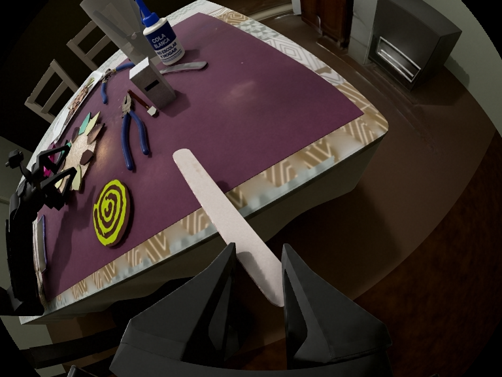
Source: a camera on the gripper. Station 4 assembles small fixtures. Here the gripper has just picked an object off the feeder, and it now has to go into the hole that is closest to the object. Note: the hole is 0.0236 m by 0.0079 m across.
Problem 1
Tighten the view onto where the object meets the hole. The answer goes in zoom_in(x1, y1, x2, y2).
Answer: zoom_in(60, 0, 270, 210)
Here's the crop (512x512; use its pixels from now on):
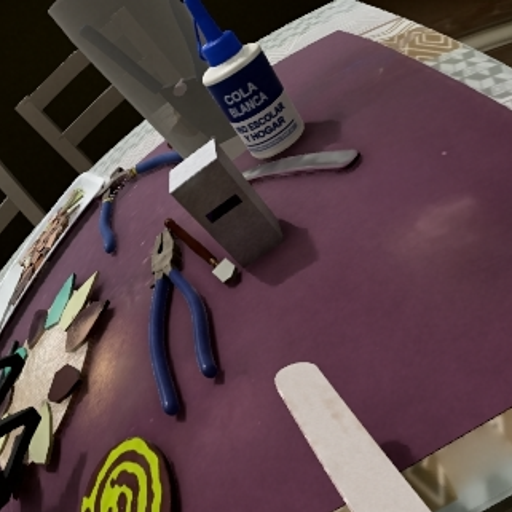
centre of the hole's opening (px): (223,208)
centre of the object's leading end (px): (291,368)
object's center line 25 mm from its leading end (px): (308,395)
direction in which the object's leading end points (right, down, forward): [-0.56, -0.58, 0.59]
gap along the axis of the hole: 156.3 mm
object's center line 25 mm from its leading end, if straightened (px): (305,412)
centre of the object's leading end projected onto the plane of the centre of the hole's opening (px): (242,196)
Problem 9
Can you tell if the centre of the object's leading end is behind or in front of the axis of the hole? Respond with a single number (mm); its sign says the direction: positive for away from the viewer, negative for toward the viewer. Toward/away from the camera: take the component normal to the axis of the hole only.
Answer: -5.4
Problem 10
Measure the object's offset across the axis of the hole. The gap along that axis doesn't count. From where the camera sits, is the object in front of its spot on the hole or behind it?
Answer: in front
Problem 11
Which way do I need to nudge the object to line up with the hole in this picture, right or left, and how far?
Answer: Left, 14.0 mm
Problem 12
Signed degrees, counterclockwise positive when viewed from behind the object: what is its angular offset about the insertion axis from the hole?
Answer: -27
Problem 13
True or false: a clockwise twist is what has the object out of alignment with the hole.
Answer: True
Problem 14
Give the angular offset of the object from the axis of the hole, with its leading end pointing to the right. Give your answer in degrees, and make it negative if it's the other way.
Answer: -7
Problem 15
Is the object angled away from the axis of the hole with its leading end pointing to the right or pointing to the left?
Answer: left
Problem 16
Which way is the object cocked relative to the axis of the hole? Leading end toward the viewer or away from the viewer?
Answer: away
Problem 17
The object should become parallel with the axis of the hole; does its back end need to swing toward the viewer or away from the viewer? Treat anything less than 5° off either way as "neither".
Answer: away
